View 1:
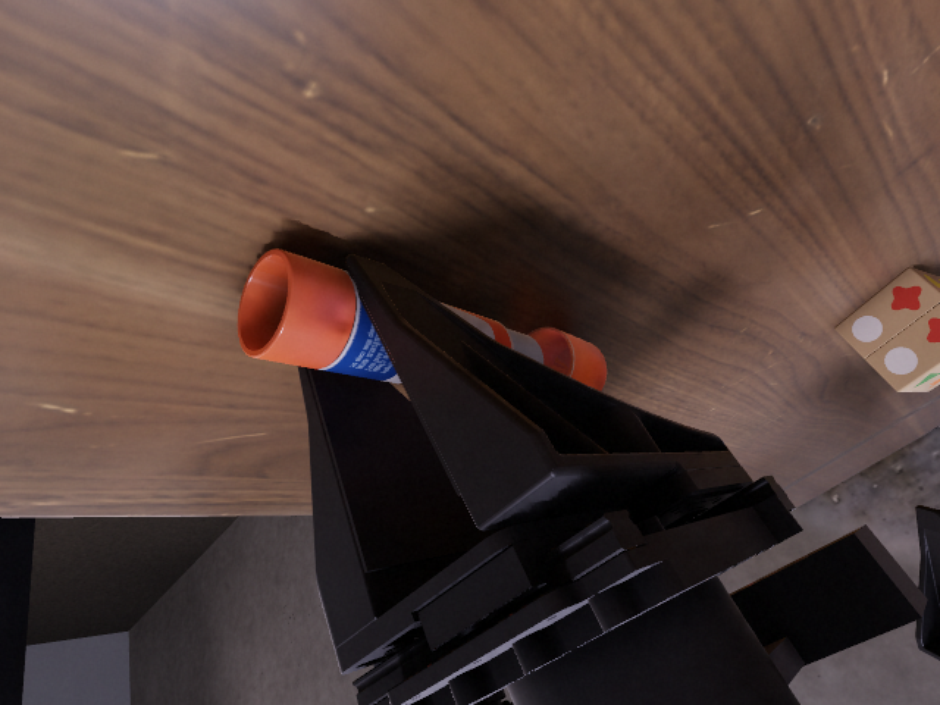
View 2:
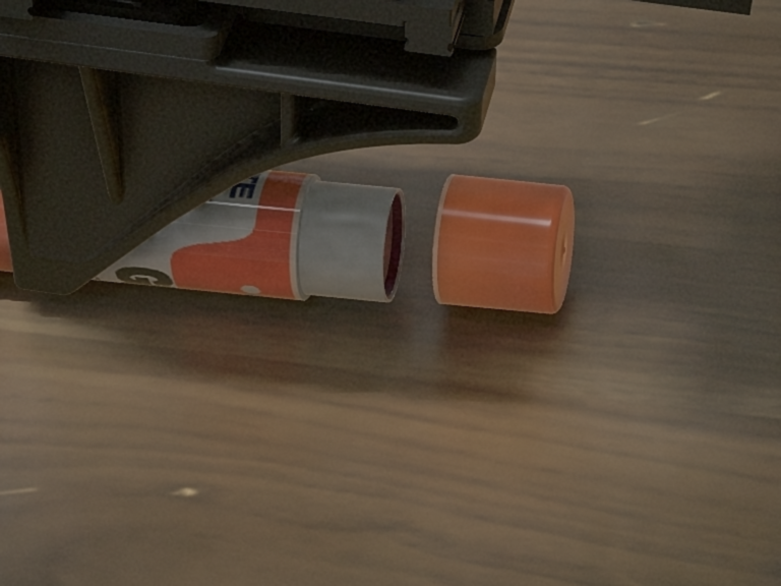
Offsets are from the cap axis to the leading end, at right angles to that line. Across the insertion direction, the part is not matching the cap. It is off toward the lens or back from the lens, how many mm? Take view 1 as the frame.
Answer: Back from the lens, 2 mm.

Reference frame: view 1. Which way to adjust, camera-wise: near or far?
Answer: Near.

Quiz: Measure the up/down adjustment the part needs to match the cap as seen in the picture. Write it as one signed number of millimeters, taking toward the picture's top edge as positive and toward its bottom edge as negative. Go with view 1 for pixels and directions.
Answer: +4 mm

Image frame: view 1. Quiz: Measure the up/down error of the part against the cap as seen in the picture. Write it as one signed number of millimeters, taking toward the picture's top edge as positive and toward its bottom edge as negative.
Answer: -4 mm

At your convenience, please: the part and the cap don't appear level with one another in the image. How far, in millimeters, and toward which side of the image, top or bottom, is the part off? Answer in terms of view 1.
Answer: Toward the bottom, 4 mm
